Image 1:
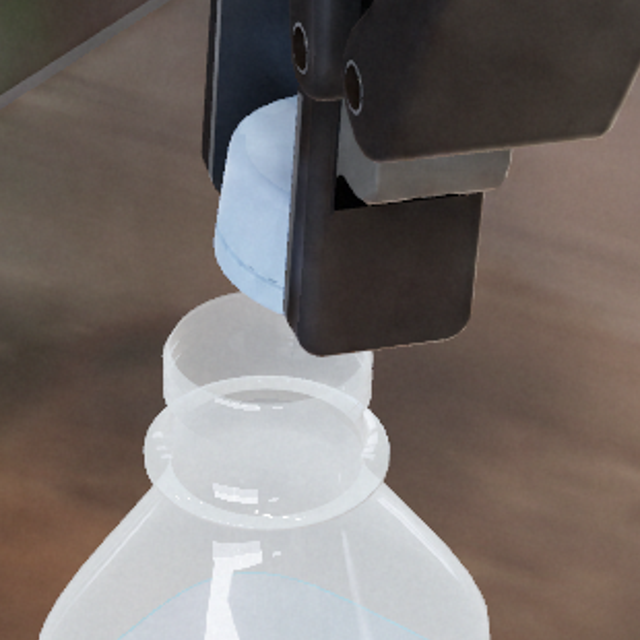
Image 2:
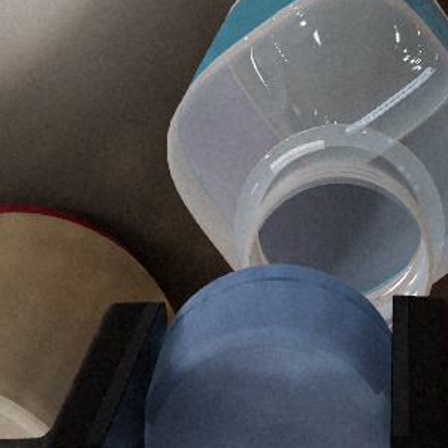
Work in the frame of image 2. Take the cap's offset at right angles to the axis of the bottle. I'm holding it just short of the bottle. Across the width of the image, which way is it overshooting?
To the left.
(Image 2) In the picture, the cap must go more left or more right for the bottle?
More right
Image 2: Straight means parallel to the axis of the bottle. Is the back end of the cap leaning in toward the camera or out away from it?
away
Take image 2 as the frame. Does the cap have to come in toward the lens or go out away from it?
in
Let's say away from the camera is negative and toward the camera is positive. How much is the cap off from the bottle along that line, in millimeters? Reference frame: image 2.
-7.2 mm
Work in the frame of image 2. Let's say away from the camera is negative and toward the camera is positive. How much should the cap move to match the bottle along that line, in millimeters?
+7.2 mm
